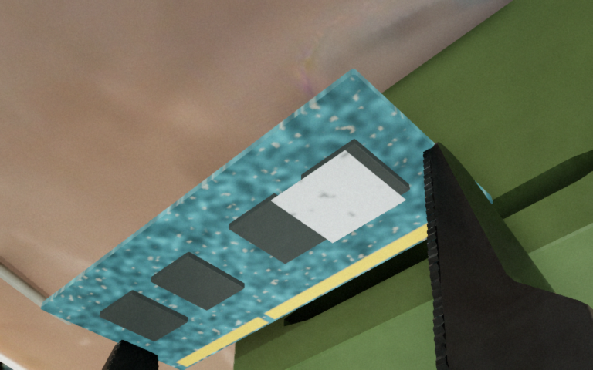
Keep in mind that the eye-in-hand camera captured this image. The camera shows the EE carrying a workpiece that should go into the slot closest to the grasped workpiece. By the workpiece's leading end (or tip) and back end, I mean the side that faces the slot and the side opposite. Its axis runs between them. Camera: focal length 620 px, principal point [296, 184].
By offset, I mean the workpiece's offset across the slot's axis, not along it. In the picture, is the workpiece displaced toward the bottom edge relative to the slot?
Yes

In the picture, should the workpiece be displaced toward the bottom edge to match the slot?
No

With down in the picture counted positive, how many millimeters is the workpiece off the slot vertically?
18.0 mm

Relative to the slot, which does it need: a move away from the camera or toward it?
toward

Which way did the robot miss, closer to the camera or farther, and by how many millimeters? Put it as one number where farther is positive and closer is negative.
+2.4 mm
